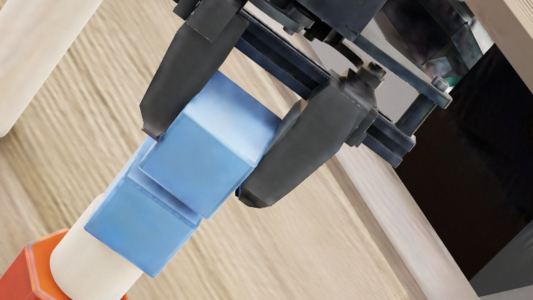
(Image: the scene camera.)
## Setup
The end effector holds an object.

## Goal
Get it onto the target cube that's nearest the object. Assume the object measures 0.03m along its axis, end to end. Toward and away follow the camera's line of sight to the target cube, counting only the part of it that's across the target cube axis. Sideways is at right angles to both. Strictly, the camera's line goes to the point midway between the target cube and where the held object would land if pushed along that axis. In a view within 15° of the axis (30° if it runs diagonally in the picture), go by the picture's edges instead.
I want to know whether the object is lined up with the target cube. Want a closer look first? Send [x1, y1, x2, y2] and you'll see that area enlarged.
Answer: [80, 50, 310, 280]
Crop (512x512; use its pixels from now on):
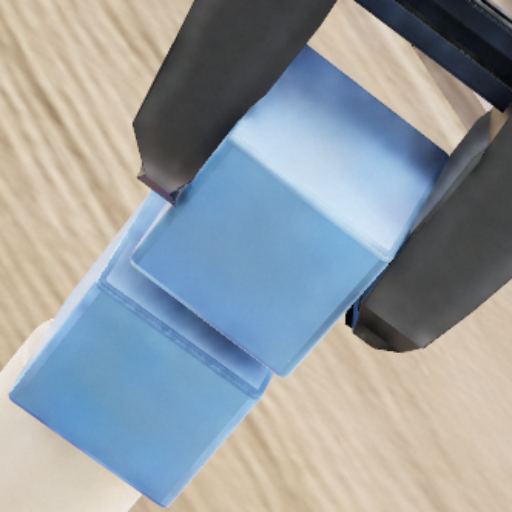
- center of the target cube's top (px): (209, 287)
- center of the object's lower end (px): (238, 270)
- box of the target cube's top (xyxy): [95, 180, 317, 399]
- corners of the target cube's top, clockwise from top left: (157, 180), (317, 295), (262, 399), (95, 279)
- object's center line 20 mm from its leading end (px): (308, 188)
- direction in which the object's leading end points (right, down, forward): [-0.53, 0.60, 0.60]
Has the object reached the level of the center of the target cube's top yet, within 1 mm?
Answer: no
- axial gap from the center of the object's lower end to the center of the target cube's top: 4 mm
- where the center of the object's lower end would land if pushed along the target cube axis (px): (224, 287)
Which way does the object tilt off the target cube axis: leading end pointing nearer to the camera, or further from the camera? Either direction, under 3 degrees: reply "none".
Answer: none
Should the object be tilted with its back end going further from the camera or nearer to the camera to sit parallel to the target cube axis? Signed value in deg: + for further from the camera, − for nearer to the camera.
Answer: +2
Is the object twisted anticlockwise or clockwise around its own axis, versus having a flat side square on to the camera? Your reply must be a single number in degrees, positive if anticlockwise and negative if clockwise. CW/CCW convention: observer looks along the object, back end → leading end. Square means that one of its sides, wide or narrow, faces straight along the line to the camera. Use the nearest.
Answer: +5
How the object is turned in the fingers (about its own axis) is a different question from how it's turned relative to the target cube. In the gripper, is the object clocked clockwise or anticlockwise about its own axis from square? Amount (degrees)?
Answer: 1 degree clockwise
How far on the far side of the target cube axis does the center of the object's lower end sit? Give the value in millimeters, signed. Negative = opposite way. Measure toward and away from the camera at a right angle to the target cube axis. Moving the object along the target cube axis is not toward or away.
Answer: +2
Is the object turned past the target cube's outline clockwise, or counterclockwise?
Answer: clockwise
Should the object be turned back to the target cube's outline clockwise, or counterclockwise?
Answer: counterclockwise
